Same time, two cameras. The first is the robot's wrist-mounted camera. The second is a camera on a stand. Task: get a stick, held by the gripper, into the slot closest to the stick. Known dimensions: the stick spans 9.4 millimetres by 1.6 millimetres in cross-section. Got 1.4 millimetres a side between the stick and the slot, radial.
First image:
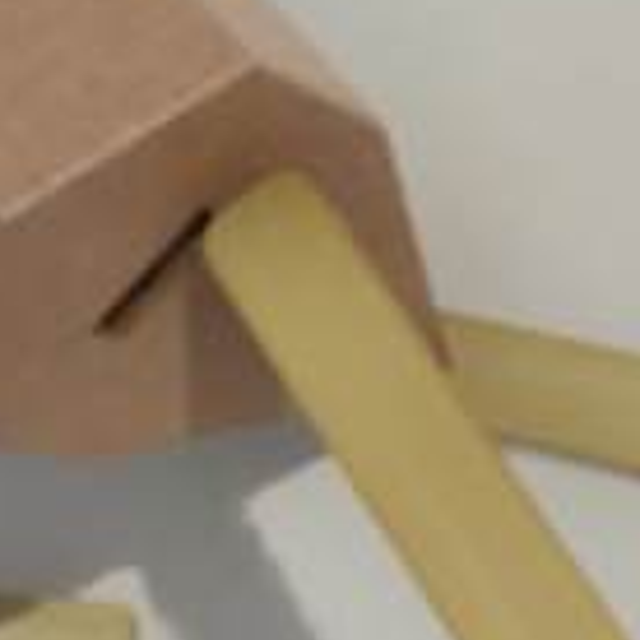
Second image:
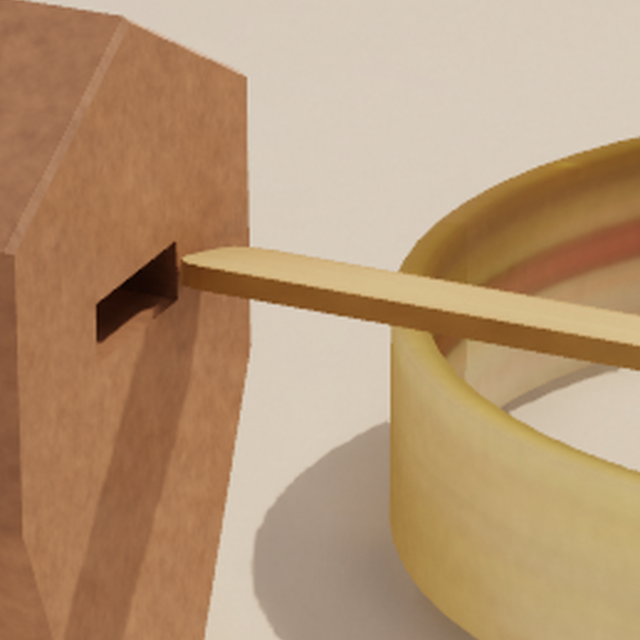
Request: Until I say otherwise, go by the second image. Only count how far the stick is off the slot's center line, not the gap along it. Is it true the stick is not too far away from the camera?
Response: No
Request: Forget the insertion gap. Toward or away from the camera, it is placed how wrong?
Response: Too far away from the camera
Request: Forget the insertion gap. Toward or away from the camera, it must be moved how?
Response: Toward the camera
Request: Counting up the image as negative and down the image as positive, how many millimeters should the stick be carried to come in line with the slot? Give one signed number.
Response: +3.3 mm
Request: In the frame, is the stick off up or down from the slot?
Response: up
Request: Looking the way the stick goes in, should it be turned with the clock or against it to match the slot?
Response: Against it
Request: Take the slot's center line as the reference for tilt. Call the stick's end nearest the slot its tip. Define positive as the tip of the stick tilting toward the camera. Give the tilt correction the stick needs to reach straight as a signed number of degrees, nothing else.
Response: 6
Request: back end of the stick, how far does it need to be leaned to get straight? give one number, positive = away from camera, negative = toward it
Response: +6°
